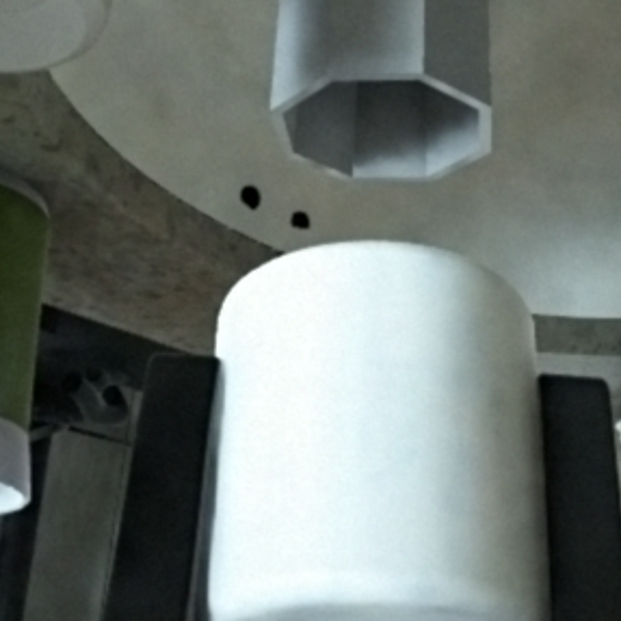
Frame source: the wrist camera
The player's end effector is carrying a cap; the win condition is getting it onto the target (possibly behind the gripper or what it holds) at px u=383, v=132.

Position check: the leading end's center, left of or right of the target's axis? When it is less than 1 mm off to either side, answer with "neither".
neither

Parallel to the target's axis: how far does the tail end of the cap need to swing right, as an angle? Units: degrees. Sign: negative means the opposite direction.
0

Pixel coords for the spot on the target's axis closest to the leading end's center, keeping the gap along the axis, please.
(377, 324)

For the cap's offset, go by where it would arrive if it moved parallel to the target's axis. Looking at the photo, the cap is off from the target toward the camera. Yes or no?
Yes

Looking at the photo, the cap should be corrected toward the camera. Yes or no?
No

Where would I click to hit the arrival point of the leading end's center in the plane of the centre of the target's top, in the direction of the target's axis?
(382, 119)

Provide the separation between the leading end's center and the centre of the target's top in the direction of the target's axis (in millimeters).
25.2

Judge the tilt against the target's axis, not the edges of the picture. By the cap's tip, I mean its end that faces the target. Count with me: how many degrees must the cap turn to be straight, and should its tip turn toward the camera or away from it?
8 degrees, toward the camera.

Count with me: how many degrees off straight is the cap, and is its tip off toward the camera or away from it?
8 degrees, away from the camera.

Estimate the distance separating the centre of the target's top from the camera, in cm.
13.9 cm

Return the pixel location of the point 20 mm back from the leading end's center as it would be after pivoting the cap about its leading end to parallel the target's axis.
(370, 502)

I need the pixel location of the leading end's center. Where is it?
(376, 315)

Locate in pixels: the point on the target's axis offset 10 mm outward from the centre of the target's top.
(380, 204)

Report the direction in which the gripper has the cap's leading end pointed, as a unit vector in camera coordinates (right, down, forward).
[0.02, -0.78, 0.63]

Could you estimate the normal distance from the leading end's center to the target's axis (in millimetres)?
3.1
